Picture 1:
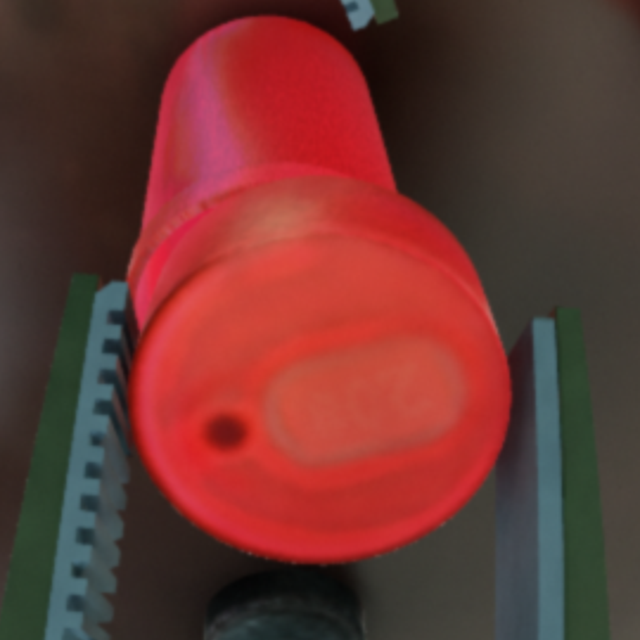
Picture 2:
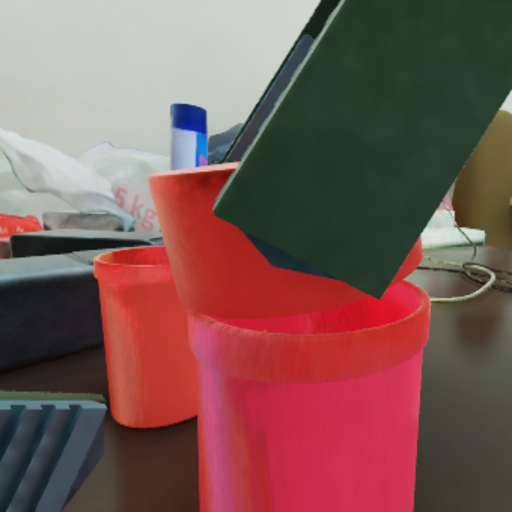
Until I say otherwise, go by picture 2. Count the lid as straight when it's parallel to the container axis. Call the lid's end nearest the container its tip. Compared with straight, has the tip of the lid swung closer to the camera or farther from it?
farther
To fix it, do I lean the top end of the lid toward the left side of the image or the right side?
Right side
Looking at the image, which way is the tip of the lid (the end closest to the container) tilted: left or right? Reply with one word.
right
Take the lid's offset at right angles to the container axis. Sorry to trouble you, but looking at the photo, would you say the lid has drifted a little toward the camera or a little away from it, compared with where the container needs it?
away
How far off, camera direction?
5 mm too far from the camera.
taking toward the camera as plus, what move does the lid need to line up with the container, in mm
+5 mm
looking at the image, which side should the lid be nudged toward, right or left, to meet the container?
right
